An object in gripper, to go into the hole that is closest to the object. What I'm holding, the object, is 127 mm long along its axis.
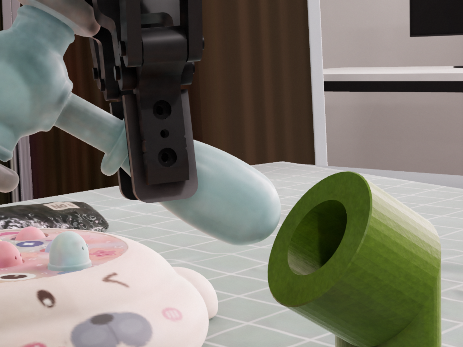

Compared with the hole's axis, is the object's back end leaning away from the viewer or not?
yes
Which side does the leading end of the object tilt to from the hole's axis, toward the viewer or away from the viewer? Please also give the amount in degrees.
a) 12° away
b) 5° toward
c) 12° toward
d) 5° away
c
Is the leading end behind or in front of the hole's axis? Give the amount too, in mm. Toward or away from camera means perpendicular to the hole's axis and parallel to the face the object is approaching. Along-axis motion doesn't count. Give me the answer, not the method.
19.6 mm in front
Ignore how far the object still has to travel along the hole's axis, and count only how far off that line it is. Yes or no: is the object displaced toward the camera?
Yes
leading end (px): (275, 225)
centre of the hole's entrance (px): (316, 236)
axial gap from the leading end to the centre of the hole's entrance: 29.5 mm
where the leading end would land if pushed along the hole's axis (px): (332, 260)
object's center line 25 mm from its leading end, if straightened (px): (224, 194)
